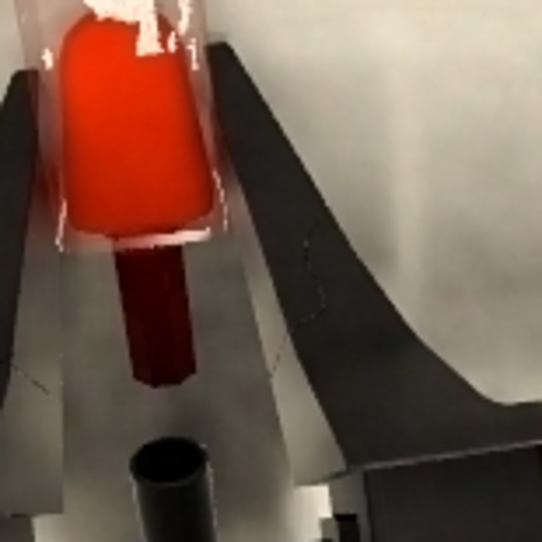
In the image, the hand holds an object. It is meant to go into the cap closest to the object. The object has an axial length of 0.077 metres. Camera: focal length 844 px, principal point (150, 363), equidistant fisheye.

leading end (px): (164, 368)
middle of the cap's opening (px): (168, 460)
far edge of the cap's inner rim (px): (165, 439)
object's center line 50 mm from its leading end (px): (129, 116)
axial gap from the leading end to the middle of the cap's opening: 24.5 mm
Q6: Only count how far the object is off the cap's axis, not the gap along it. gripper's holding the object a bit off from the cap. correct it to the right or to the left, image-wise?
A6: to the left
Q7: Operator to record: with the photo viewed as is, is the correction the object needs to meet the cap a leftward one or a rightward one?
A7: Leftward
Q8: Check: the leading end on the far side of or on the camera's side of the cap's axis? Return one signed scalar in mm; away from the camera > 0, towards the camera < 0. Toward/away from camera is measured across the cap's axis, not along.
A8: -2.0
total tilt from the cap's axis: 1°
